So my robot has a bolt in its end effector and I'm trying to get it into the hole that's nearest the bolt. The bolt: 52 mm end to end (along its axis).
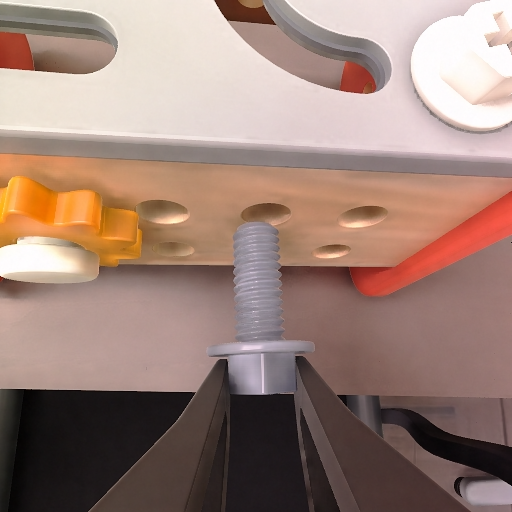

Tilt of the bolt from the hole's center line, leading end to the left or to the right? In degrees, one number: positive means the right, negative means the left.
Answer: 0

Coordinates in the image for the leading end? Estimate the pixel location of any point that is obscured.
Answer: [256, 228]

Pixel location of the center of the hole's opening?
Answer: [266, 215]

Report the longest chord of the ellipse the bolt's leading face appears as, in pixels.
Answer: 42 px

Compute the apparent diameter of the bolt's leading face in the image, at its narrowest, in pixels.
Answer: 16 px

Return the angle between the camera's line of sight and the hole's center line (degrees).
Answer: 63 degrees

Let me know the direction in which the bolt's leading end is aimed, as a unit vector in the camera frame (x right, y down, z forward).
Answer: [-0.04, -0.95, 0.31]

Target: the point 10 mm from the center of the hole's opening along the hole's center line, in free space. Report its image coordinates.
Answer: [267, 241]

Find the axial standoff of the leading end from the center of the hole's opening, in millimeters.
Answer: 4.8 mm

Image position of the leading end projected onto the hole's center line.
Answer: [266, 227]

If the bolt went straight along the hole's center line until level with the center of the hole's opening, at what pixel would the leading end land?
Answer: [256, 216]

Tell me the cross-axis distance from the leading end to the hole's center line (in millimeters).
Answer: 3.4 mm
